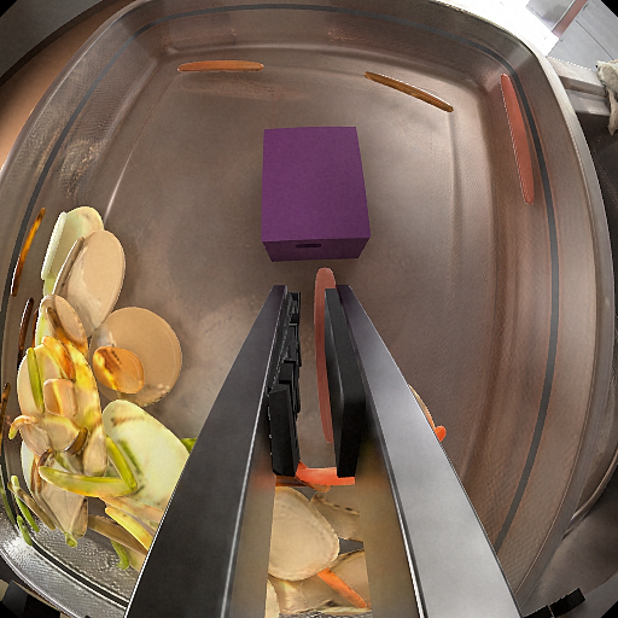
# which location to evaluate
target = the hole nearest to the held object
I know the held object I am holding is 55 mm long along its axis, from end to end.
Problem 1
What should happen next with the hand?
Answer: Move the held object 4.6 mm left and 1.4 mm farther from the camera. Then slide it straight in.
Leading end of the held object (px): [324, 267]
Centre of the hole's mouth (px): [308, 245]
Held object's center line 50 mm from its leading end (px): [332, 429]
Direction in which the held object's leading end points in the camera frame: [-0.05, -0.99, 0.09]

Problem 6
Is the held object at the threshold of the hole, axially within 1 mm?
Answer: No
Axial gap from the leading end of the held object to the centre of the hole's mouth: 7.9 mm
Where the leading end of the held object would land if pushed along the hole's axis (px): [323, 243]
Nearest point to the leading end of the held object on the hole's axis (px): [309, 269]
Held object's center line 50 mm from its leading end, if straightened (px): [331, 430]
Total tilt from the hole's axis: 1 deg
